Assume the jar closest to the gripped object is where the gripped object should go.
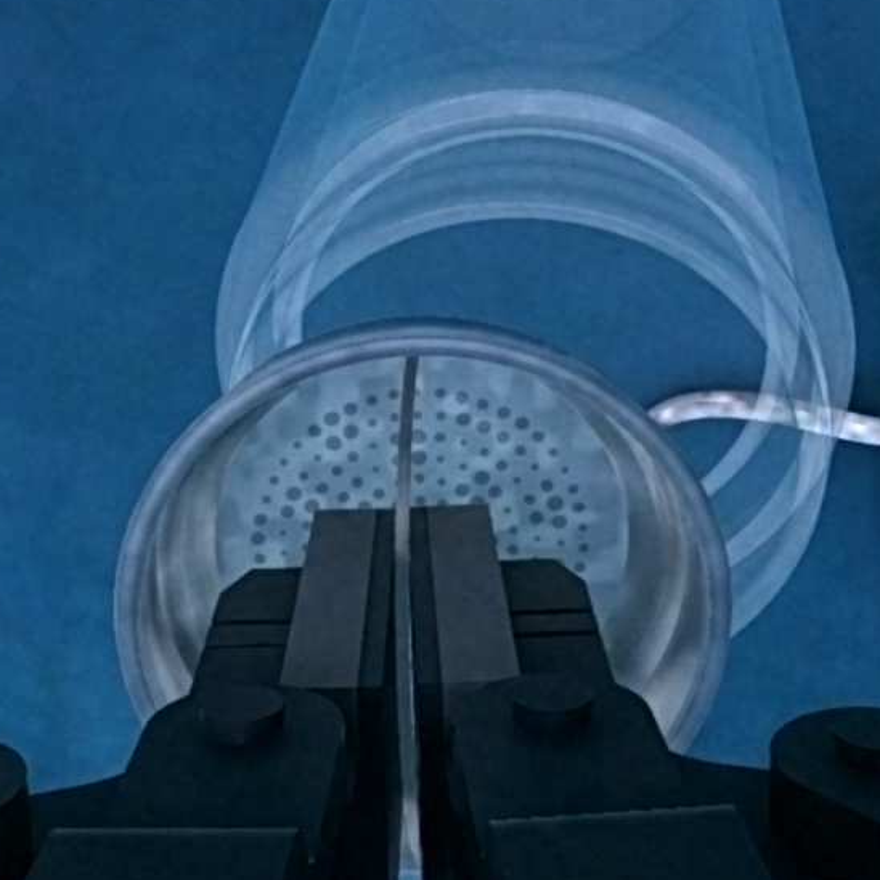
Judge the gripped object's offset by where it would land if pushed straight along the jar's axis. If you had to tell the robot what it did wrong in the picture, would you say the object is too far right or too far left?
I'd say it's too far left.
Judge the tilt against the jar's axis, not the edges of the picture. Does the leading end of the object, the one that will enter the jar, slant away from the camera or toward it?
away
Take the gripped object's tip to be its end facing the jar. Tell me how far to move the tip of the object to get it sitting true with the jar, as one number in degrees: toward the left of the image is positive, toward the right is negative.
-5°
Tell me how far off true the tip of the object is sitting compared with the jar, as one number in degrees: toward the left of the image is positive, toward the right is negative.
5°
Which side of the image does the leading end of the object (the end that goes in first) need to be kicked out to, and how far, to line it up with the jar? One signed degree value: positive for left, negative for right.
-5°
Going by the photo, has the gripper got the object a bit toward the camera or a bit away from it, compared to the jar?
A bit away from the camera, 0.9 mm.
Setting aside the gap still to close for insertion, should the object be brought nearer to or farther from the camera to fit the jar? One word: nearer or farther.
nearer
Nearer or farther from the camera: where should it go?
nearer
